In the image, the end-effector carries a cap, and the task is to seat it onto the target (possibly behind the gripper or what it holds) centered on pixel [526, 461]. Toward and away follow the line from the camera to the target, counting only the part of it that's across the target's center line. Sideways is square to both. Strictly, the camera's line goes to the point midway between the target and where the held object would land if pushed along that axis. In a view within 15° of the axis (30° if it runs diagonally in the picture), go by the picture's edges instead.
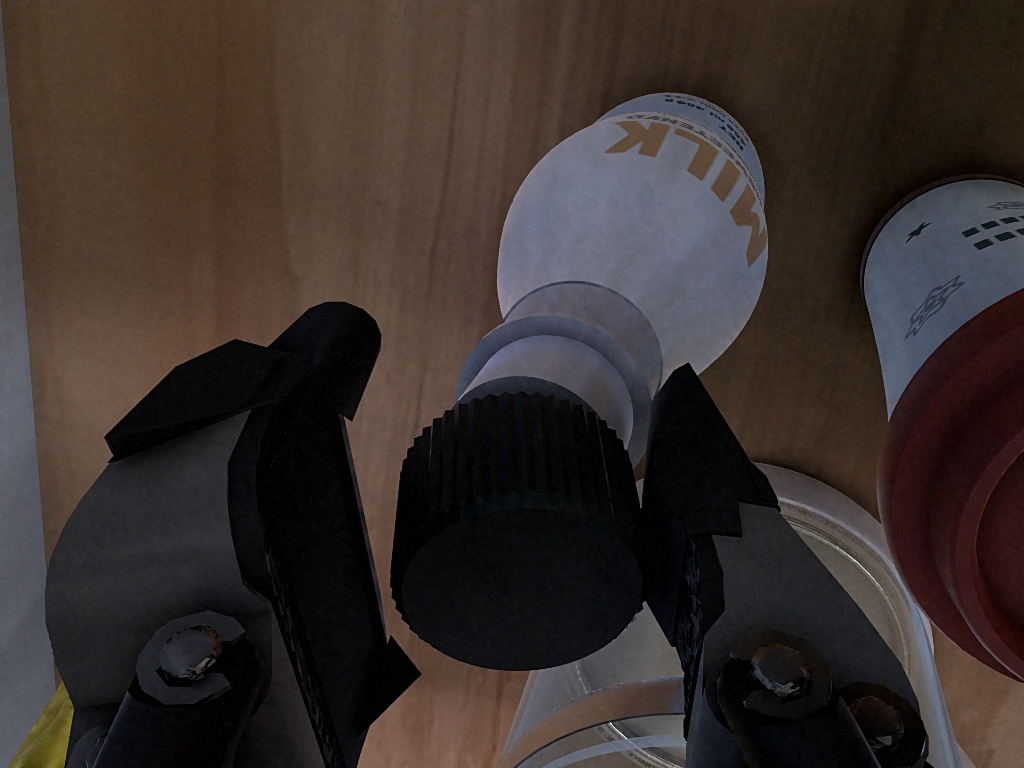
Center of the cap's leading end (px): [516, 484]
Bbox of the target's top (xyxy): [438, 376, 617, 541]
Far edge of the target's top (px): [491, 530]
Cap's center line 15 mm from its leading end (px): [520, 567]
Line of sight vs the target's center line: 29.6°
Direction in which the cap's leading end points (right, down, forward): [-0.03, -0.59, 0.81]
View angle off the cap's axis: 42.4°
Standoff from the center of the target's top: 7.0 mm
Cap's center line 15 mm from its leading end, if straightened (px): [487, 541]
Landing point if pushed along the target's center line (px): [528, 461]
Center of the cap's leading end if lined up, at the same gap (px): [514, 484]
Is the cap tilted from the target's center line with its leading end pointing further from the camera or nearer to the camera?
Nearer
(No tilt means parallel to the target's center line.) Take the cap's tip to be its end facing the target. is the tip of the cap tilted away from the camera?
no
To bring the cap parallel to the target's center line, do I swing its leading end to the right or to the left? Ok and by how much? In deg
Right, 19.7°
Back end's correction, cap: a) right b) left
b
